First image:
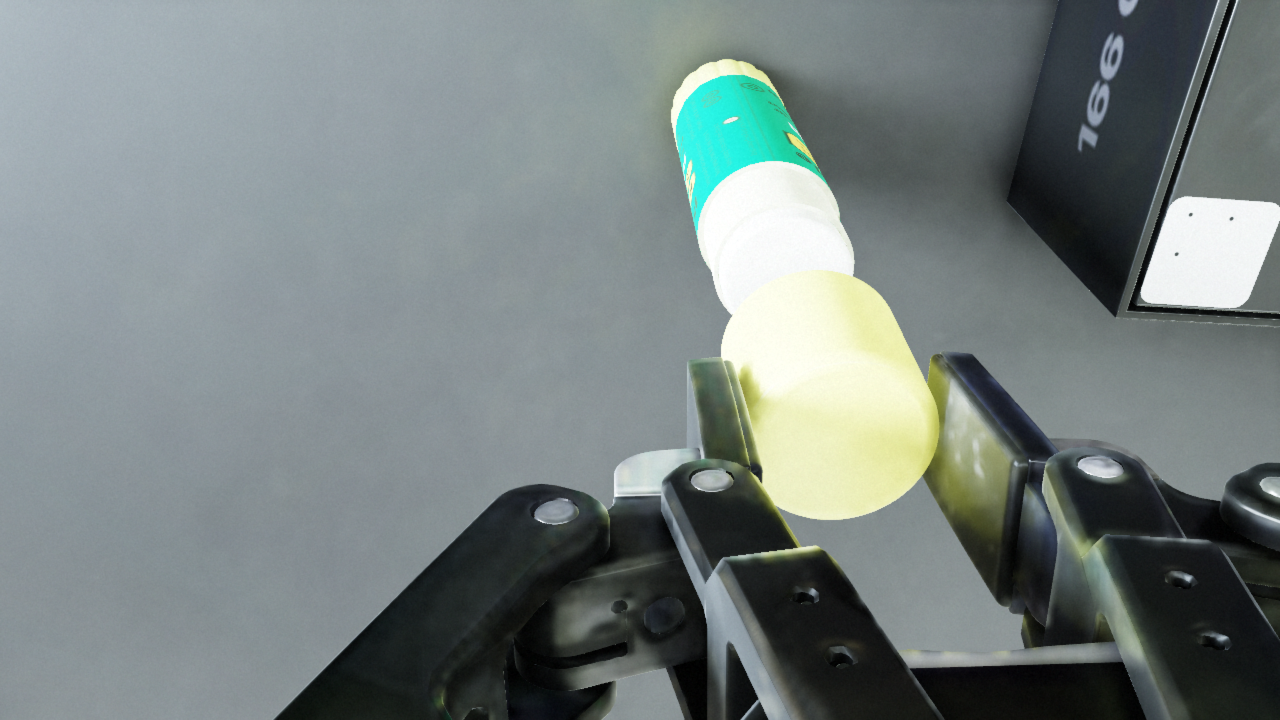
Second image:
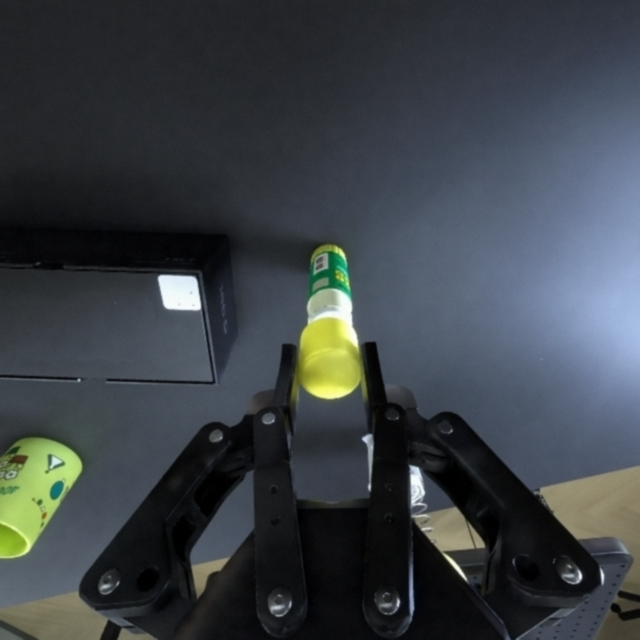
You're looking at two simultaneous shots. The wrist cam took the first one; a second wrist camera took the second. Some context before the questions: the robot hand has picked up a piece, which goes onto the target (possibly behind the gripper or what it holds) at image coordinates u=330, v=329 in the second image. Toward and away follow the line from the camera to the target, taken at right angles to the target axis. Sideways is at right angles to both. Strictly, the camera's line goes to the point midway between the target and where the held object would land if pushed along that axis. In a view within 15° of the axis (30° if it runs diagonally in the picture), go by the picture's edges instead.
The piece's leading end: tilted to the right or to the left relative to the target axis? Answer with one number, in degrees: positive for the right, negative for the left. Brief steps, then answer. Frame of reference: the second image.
Leading end at (328, 341)
20 mm back along its center line: (329, 364)
If it were straight, that would be at (329, 364)
The difference has a component of 0.4 px to the right
At about 2.02 px/mm, that's 0.4 / 2.02 = 0.2 mm
Its rear end leans asin(0.2 / 20) = 1° that way, so its leading end points to the left
Answer: -1
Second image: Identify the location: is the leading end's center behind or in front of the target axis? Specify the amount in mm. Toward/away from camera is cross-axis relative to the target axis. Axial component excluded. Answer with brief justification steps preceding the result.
The second image: leading end at (328, 341), target at (330, 329)
The first image: leading end at (809, 349), target at (787, 280)
Let g be the gap along the axis, d the offset away from the second image's camera, and s the offset to the right in the second image
s ≈ -1.0 mm
In the second image it looks 6.7 mm out along the axis: 0.54 g + 0.84 d = 6.7
In the first image it looks 12.6 mm out along the axis: 0.45 g - 0.82 d - 0.35 s = 12.6
Solving: g = 19.2 mm, d = -4.4 mm
Answer: In front, 4.4 mm
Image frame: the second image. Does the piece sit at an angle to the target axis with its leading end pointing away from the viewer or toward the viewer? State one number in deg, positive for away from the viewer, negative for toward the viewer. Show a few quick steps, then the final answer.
If it were straight, the piece would be seen about 35° from end-on
It's seen about 34° from end-on
Its rear end leans 35 - 34 = 1° toward the viewer, so its leading end points away from the viewer
Answer: +1
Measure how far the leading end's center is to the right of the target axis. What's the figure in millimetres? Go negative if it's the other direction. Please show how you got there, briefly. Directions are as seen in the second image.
Leading end at (328, 341), target at (330, 329)
Gap along the axis ≈ 19.3 mm
Pushed straight on, it lands at (328, 322)
Its miss has a component of 1.7 px to the left
Scale that way ≈ 1.68 px/mm
Offset = 1.7 / 1.68 = 1.0 mm
Answer: -1.0
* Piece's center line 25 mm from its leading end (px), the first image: (835, 429)
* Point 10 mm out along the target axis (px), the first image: (796, 303)
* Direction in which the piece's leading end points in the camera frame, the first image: [-0.03, -0.50, 0.87]
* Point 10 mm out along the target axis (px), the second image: (330, 338)
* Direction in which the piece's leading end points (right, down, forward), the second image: [0.00, -0.51, 0.86]
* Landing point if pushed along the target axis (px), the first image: (791, 301)
